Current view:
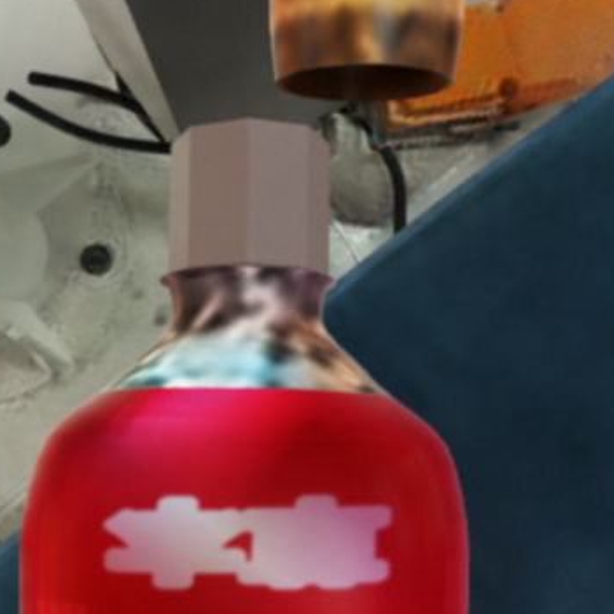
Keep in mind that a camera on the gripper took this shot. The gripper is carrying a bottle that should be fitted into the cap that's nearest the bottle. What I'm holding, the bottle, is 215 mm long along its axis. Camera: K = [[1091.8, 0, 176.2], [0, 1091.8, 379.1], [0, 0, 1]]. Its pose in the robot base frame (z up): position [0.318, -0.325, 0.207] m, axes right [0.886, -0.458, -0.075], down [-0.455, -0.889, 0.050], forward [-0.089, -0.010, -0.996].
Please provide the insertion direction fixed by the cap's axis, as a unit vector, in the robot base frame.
[0.49, 0.87, 0.00]
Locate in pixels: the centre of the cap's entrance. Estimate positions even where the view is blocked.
(363, 83)
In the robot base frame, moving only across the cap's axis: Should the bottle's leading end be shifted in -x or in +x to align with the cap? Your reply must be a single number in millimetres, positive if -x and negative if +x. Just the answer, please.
-15.4
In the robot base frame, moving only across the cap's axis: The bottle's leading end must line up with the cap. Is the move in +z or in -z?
-z
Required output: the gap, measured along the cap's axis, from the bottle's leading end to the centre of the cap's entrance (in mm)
10.0
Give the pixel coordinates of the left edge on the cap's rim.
(280, 83)
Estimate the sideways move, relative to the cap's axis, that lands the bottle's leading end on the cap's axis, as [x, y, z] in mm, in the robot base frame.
[15.4, -8.5, -1.8]
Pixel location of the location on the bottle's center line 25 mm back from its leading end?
(247, 300)
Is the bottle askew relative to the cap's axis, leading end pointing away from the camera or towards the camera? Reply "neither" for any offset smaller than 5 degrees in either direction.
Away
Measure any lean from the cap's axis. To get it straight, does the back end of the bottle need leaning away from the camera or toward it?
Away from the camera
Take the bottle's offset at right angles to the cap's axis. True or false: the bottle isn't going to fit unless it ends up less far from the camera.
False
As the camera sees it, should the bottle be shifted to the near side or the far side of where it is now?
the far side
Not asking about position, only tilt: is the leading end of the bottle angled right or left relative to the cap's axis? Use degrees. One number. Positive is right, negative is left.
-1
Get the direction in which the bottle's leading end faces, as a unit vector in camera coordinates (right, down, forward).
[0.02, -0.99, 0.10]
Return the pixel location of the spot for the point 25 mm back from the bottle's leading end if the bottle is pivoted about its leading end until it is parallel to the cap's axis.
(244, 302)
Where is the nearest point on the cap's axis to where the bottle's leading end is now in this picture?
(361, 148)
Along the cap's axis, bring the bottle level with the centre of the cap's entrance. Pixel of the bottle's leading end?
(252, 79)
